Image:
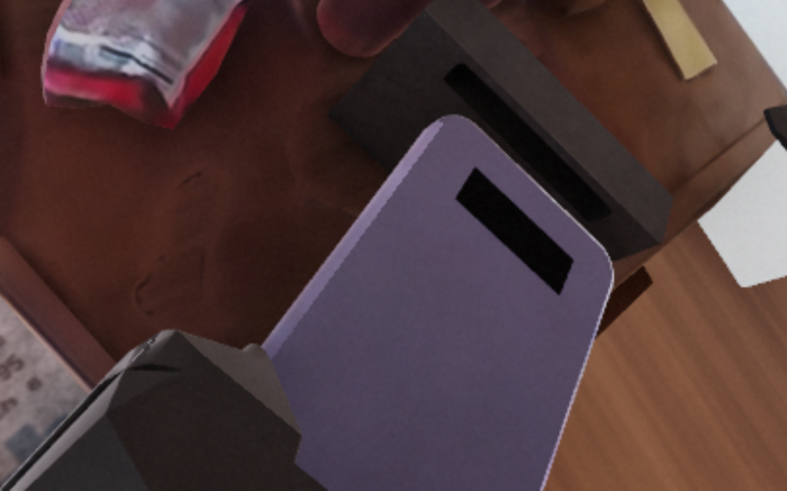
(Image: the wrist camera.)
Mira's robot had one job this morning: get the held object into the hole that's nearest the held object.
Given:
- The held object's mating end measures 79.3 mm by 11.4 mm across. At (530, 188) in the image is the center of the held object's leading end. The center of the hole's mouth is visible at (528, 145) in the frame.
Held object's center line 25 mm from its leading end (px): (500, 245)
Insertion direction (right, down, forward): [0.44, -0.55, 0.71]
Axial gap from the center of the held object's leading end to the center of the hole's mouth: 28 mm
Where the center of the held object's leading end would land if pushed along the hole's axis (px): (555, 138)

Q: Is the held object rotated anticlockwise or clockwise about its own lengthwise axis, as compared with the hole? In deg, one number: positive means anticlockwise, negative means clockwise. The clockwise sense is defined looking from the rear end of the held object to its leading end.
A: -1

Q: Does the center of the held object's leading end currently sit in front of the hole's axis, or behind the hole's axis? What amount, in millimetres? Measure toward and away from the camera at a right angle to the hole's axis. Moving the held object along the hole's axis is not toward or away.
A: In front, 9 mm

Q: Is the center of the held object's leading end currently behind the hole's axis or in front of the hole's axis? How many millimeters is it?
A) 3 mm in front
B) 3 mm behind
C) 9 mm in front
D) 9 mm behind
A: C

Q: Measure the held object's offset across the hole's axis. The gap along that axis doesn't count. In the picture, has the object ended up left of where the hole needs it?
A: No

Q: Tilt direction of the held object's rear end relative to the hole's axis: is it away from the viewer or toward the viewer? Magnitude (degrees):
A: Away, 5°

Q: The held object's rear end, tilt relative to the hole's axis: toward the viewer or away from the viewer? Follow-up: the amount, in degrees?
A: Away, 5°
